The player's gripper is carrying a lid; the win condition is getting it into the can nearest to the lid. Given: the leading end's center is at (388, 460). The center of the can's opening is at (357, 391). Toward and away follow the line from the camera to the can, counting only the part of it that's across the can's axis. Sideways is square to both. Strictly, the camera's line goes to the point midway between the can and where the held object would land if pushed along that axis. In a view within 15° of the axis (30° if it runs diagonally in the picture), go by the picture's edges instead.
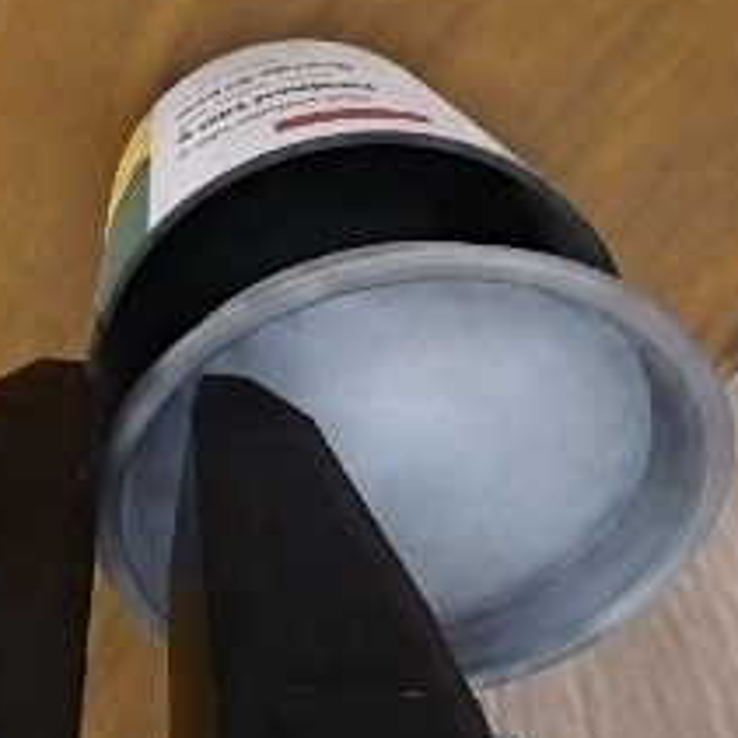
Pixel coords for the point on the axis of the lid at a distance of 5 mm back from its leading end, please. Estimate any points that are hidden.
(398, 494)
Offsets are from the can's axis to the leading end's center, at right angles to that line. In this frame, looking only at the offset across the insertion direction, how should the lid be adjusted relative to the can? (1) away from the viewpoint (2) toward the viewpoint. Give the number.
2
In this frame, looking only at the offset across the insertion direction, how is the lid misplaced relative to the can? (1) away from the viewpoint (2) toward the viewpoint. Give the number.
1
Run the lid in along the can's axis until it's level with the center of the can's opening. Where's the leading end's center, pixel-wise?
(374, 425)
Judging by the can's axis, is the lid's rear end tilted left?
yes
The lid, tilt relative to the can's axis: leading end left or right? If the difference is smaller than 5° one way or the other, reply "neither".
neither
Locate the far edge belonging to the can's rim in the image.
(430, 577)
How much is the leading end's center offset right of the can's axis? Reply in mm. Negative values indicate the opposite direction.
0
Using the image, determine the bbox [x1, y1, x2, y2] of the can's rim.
[98, 144, 619, 590]
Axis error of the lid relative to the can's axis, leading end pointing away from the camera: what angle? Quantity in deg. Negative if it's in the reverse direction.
-7
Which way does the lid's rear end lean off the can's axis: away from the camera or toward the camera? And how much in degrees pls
7° away
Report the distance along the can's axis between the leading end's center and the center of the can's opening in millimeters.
6 mm
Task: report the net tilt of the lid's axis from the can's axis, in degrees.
8
